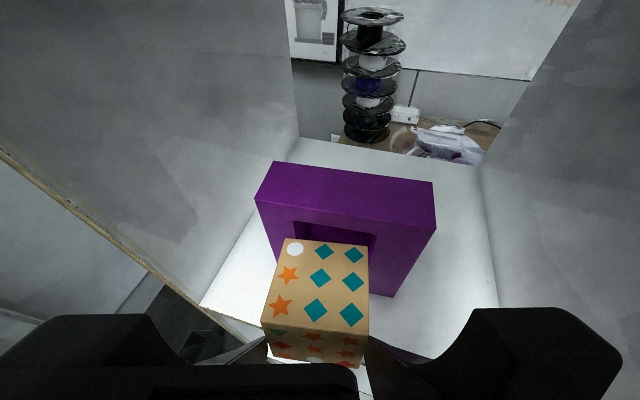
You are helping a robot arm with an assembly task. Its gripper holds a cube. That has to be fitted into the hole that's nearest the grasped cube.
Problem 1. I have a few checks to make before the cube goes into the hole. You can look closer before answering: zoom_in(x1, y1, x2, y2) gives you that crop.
zoom_in(240, 190, 450, 400)
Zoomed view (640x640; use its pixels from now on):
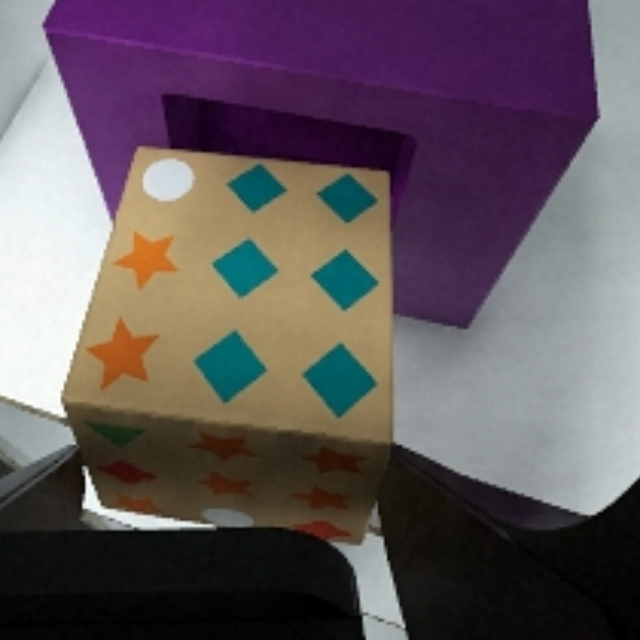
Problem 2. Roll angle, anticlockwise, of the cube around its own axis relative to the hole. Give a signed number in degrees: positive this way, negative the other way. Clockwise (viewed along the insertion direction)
+0.4
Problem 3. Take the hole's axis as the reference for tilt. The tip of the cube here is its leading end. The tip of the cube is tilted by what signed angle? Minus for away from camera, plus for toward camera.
-9.5°
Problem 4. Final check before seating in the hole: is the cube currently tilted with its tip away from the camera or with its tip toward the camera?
It is tilted with its tip 9.5° away from the camera.
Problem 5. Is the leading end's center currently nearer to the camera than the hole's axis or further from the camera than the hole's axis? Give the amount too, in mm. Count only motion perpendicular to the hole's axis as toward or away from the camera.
Nearer, 0.5 mm
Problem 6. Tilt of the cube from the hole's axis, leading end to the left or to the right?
Left
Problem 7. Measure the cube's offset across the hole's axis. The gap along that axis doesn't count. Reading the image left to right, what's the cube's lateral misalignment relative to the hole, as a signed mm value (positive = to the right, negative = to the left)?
-3.2 mm
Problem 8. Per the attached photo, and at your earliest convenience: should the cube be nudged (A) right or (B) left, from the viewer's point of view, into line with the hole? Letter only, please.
A
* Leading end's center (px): [260, 227]
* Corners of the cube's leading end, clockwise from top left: [137, 141], [390, 166], [363, 299], [156, 275]
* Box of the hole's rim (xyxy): [159, 90, 420, 249]
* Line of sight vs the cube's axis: 56.0°
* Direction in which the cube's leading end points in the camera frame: [0.13, -0.65, 0.75]
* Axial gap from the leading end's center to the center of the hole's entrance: 15.3 mm
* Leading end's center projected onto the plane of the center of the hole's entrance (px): [272, 173]
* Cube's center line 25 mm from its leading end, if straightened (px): [237, 327]
